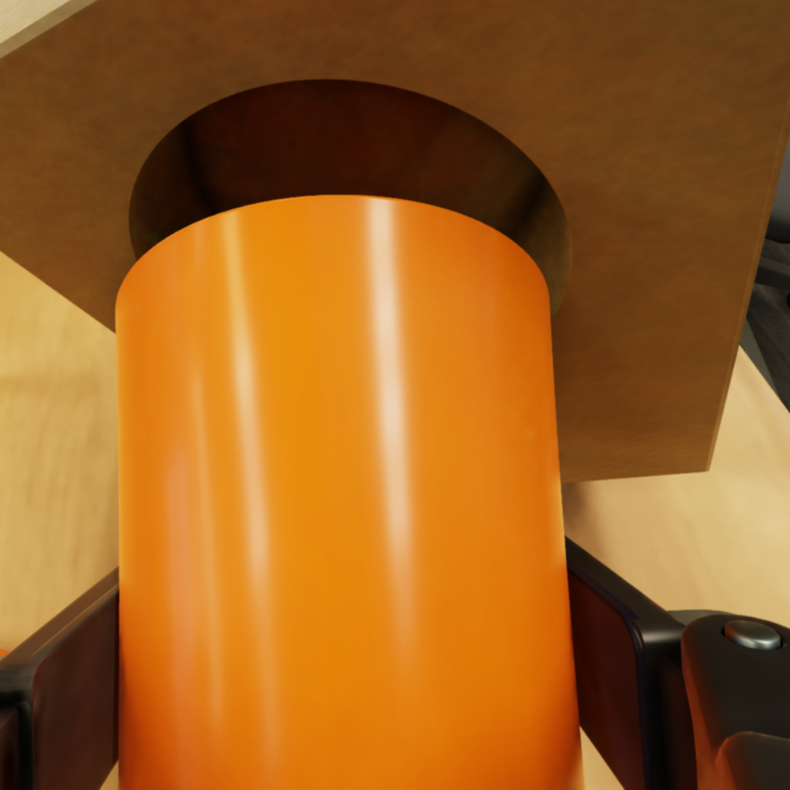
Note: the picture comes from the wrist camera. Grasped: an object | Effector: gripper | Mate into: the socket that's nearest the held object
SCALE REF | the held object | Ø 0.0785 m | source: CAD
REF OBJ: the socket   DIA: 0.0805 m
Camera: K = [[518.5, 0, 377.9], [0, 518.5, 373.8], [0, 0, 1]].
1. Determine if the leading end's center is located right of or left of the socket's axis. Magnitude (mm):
Left, 0.9 mm

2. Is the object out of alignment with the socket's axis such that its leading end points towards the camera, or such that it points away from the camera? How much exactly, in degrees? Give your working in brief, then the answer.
If it were straight, the object would be seen about 55° from end-on
It's seen about 61° from end-on
Its rear end leans 61 - 55 = 6° away from the camera, so its leading end points towards the camera
Final answer: Towards, 6 degrees

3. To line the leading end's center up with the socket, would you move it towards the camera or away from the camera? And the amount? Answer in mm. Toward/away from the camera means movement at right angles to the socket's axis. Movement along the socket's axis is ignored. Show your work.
Leading end at (340, 341), socket at (351, 290)
Gap along the axis ≈ 7.7 mm
Pushed straight in, it lands at (344, 310)
Its miss has a component of 20.2 px away from the camera
Scale that way ≈ 3.25 px/mm
Offset = 20.2 / 3.25 = 6.2 mm
Final answer: Towards, 6.2 mm

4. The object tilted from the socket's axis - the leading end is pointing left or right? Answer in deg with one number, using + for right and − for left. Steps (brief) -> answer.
Leading end at (340, 341)
50 mm back along its center line: (351, 626)
If it were straight, that would be at (303, 624)
The difference has a component of 48.9 px right
At about 6.72 px/mm, that's 48.9 / 6.72 = 7.3 mm
Its rear end leans asin(7.3 / 50) = 8° that way, so its leading end points left
Final answer: -8

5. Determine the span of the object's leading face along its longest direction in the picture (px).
431 px

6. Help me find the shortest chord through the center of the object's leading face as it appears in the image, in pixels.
220 px

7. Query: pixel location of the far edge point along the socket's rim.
(337, 392)

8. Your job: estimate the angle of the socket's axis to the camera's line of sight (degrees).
49 degrees
